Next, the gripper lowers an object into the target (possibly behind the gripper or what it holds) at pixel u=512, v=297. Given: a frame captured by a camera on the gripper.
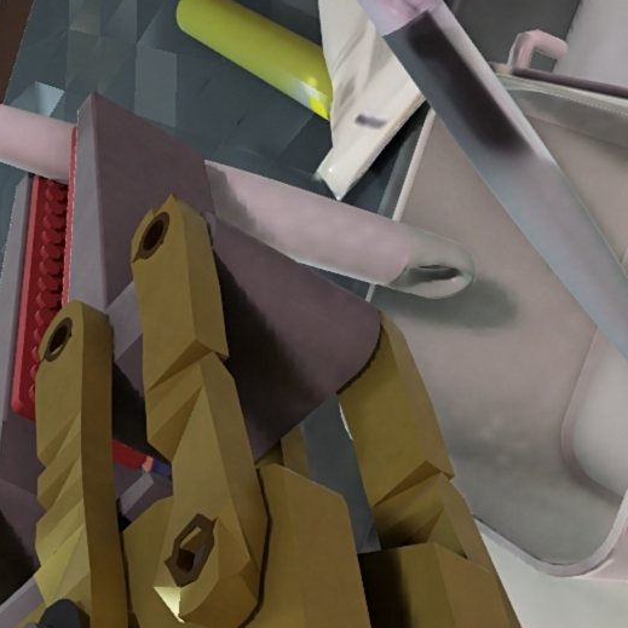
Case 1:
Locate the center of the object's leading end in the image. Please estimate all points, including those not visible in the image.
(466, 277)
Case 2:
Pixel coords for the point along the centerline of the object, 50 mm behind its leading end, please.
(291, 223)
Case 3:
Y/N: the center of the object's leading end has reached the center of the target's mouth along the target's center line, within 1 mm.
Yes
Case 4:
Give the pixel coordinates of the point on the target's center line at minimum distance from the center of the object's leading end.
(512, 297)
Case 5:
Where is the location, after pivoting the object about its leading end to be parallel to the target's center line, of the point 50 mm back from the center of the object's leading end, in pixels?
(284, 234)
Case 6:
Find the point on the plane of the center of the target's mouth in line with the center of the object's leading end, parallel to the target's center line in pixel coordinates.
(466, 277)
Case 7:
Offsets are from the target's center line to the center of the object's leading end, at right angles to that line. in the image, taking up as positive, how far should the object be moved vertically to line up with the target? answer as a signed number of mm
-2 mm
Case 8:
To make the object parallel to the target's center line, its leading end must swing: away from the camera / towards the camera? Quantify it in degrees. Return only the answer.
Towards, 1.3 degrees
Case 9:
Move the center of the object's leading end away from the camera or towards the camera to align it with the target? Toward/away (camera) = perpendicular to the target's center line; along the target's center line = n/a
Towards
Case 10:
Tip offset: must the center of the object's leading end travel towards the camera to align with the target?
Yes
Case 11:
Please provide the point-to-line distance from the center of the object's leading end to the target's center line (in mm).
13 mm
